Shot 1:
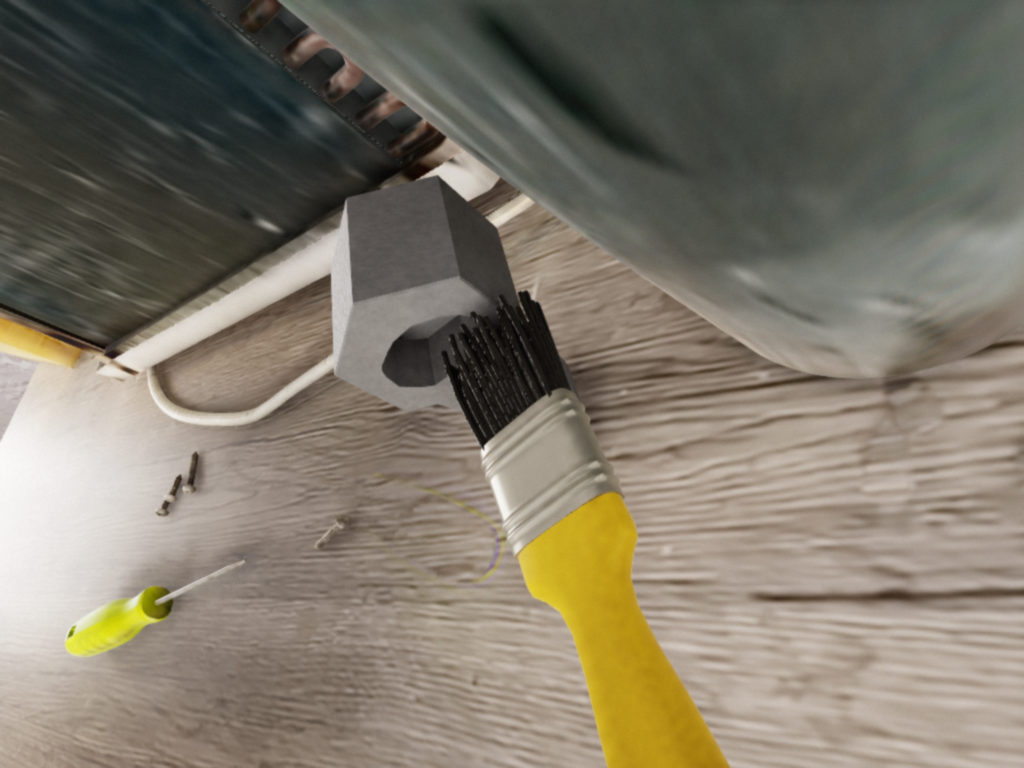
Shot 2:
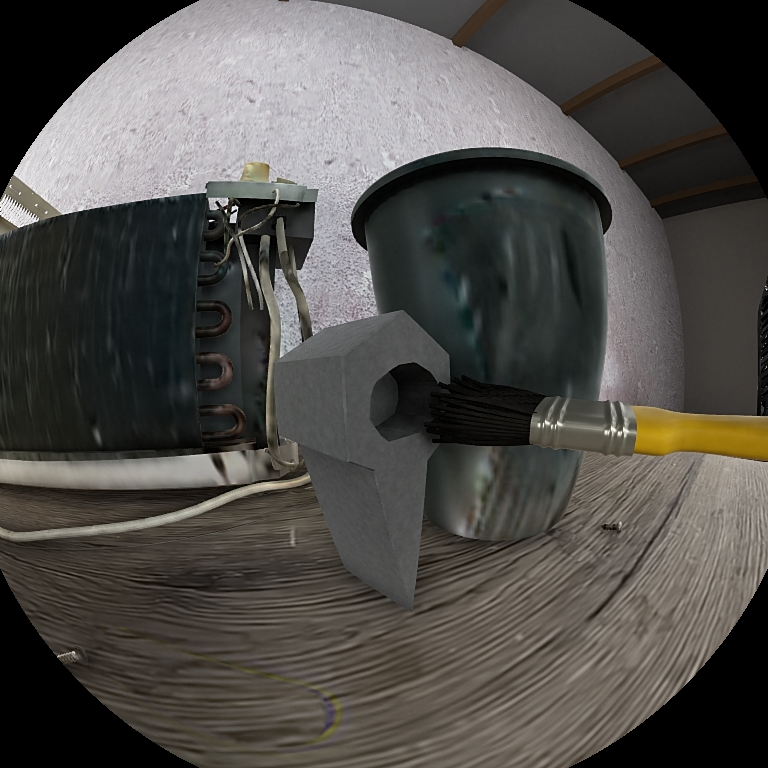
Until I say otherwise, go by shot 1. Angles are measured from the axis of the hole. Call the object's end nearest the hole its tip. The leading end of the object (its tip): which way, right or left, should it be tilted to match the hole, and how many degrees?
Right, 6°
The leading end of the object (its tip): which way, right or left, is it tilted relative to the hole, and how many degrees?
Left, 6°
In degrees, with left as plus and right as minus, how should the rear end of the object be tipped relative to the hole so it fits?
+6°
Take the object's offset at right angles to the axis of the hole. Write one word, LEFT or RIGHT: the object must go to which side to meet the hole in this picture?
LEFT
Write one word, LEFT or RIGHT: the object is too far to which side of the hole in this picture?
RIGHT
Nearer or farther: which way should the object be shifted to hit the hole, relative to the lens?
Farther
